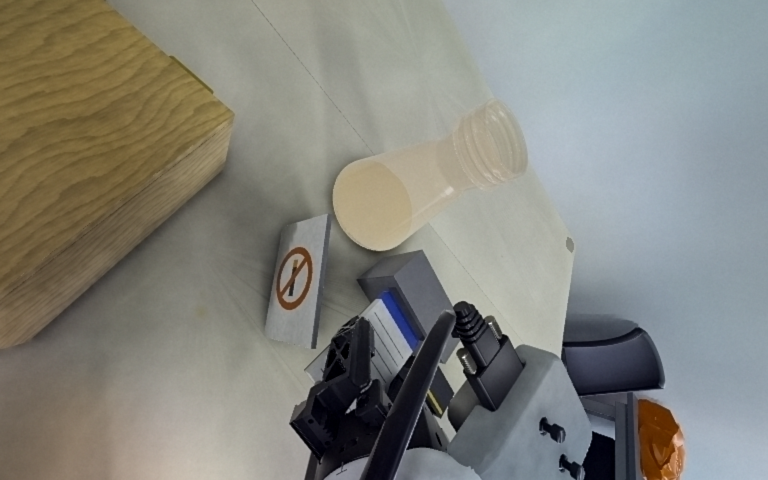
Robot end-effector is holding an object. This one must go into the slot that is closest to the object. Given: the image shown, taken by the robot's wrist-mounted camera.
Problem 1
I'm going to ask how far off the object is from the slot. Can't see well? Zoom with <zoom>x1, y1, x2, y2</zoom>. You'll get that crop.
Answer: <zoom>340, 260, 440, 360</zoom>
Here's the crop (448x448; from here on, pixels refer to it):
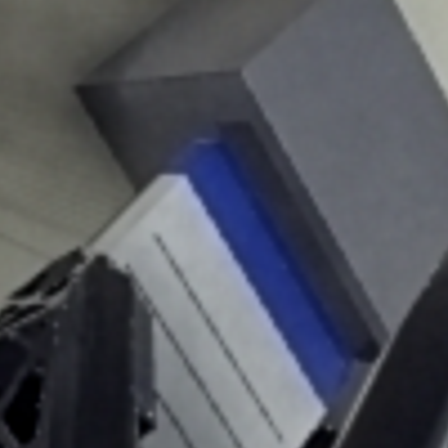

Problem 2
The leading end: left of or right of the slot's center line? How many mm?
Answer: 3 mm left

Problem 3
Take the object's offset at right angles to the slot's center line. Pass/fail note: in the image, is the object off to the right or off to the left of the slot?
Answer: Off to the left

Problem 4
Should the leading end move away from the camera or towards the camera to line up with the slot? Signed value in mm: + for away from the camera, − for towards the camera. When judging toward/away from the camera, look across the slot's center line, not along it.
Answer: -2

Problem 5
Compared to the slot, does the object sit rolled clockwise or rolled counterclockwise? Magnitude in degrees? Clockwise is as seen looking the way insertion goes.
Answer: 1 degree clockwise

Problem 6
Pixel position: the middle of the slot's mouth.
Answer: (303, 245)

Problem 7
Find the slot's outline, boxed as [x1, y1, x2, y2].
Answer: [214, 121, 391, 367]

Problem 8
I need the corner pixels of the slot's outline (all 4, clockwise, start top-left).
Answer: (214, 123), (250, 121), (391, 367), (352, 359)

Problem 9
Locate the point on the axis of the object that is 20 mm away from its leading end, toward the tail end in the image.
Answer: (220, 320)

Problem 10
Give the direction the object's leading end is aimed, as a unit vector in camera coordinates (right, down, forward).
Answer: [0.62, -0.49, 0.61]

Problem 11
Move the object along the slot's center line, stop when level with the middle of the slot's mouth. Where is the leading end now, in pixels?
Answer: (288, 239)

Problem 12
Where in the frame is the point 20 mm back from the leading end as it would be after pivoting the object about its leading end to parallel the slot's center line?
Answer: (217, 318)

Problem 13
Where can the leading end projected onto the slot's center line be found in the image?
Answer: (295, 255)
